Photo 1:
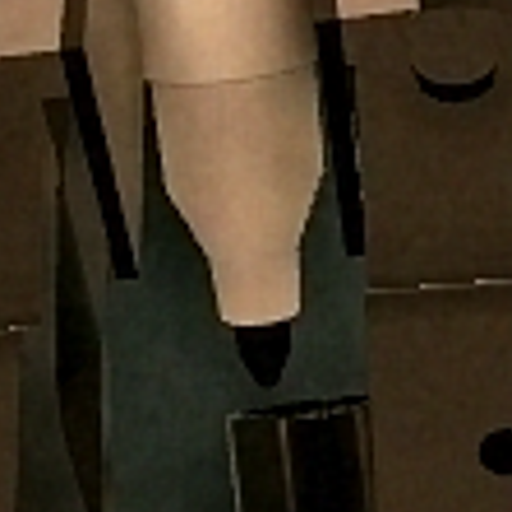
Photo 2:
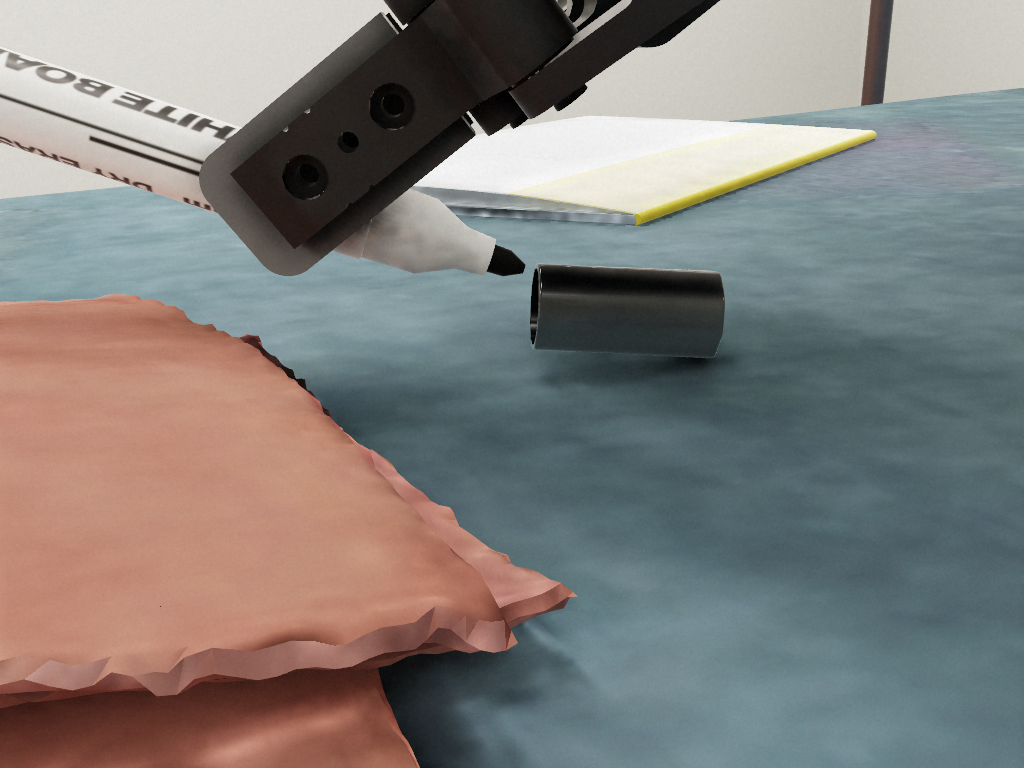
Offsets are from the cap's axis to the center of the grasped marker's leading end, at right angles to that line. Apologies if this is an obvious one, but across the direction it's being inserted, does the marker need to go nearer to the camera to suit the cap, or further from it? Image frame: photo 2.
further
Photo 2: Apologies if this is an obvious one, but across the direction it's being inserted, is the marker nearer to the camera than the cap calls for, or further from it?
nearer
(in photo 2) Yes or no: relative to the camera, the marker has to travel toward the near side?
No
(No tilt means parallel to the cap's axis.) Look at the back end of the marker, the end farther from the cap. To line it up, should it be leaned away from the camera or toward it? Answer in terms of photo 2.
Away
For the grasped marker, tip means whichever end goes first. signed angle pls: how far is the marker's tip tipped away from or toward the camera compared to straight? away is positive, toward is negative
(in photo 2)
+2.2°
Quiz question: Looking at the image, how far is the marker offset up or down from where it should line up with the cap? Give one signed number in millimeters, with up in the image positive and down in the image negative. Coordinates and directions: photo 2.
+6 mm
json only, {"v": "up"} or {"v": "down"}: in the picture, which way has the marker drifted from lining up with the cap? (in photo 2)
{"v": "up"}
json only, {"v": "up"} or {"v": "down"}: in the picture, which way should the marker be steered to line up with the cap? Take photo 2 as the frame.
{"v": "down"}
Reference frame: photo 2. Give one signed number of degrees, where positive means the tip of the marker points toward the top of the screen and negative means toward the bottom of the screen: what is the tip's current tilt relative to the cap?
-15.5
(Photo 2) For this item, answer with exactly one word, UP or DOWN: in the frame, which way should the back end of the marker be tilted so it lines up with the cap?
DOWN
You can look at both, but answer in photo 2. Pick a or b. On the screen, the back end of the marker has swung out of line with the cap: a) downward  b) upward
b
